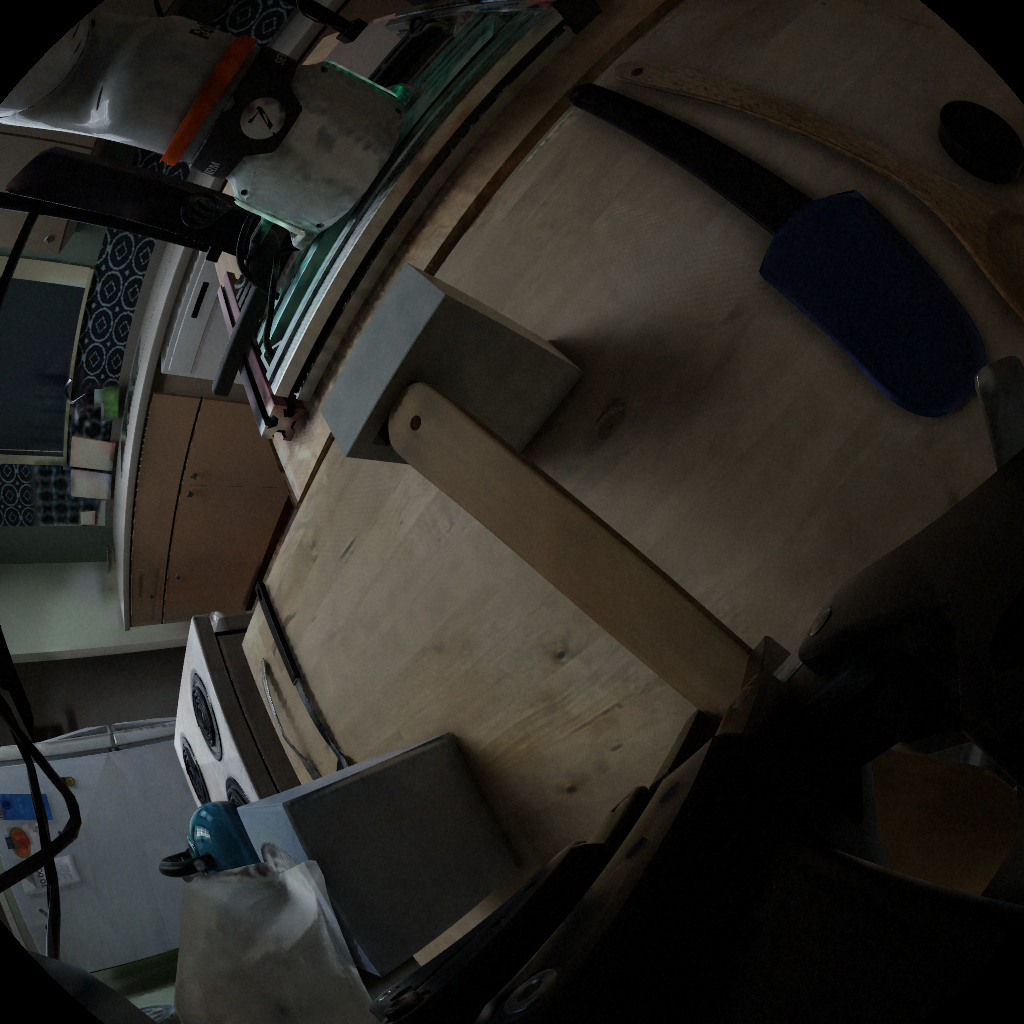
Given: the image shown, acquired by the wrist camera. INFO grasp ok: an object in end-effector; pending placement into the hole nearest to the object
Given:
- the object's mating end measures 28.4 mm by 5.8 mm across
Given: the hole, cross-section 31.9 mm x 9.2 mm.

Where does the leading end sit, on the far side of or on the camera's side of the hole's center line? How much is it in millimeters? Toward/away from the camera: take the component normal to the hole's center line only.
Camera's side, 5.0 mm
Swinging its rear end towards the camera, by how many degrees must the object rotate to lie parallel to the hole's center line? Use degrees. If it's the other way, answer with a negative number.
-3
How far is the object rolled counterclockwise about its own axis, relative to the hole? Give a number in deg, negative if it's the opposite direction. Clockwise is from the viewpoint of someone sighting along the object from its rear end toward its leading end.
1
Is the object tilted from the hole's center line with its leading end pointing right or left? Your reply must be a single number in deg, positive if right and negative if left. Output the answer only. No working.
-10
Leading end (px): (398, 405)
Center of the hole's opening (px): (398, 414)
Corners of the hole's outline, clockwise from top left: (410, 379), (427, 384), (388, 446), (370, 444)
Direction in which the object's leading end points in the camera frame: [-0.68, -0.58, 0.45]
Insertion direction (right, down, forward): [-0.57, -0.71, 0.42]
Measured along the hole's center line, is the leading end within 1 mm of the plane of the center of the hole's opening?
Yes
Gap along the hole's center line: 0.8 mm
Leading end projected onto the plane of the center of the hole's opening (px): (397, 404)
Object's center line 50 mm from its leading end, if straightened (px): (465, 495)
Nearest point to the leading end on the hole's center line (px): (399, 415)
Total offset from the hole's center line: 5.4 mm
